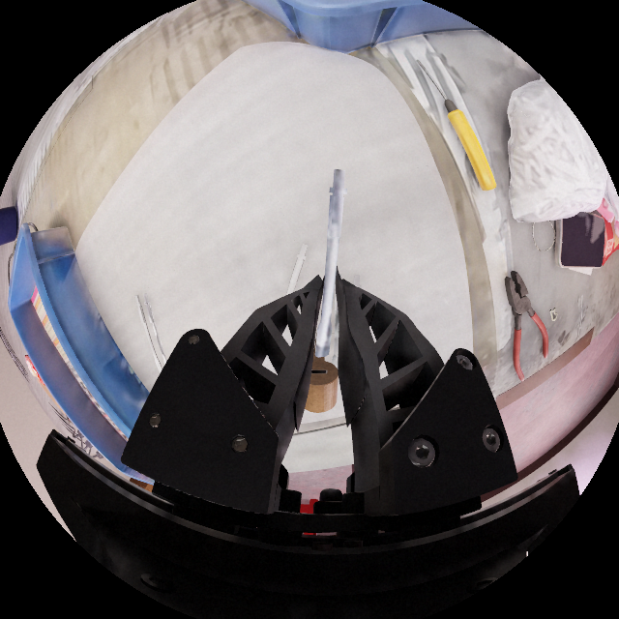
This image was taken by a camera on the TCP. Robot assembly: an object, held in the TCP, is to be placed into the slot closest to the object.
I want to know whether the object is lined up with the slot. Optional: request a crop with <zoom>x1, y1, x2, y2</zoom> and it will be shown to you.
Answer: <zoom>270, 300, 380, 410</zoom>
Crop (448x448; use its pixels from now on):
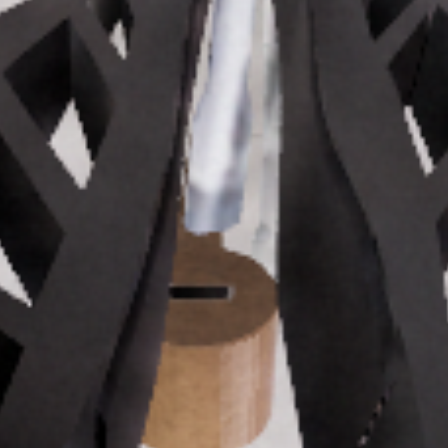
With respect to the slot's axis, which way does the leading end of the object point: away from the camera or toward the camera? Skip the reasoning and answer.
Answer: away
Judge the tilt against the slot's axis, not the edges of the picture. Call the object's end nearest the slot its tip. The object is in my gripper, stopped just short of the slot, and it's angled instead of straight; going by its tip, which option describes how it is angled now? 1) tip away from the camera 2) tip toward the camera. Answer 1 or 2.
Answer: 1
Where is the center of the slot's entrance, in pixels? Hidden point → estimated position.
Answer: (195, 292)
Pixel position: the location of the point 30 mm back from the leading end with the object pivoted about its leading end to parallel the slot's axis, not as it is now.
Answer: (212, 25)
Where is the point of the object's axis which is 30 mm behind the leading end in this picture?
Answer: (232, 38)
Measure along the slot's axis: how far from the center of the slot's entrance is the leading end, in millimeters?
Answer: 13.1 mm
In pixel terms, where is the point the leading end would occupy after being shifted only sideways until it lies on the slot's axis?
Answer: (195, 218)
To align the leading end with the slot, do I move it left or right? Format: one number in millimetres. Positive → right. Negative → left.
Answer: -2.2
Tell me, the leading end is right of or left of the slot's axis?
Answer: right
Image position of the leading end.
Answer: (211, 230)
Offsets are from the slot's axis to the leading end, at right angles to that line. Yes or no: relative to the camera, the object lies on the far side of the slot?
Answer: No
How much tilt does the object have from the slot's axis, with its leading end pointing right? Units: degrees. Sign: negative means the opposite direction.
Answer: -4
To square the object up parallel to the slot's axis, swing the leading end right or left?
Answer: right
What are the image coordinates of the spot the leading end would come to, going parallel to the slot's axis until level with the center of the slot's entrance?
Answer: (210, 305)
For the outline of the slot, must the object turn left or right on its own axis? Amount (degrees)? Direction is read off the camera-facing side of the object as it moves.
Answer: Hard to tell from this view: somewhere between 38° left and 9° left. I'd look again from closer, or from another side.
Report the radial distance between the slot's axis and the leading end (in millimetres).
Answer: 3.8 mm
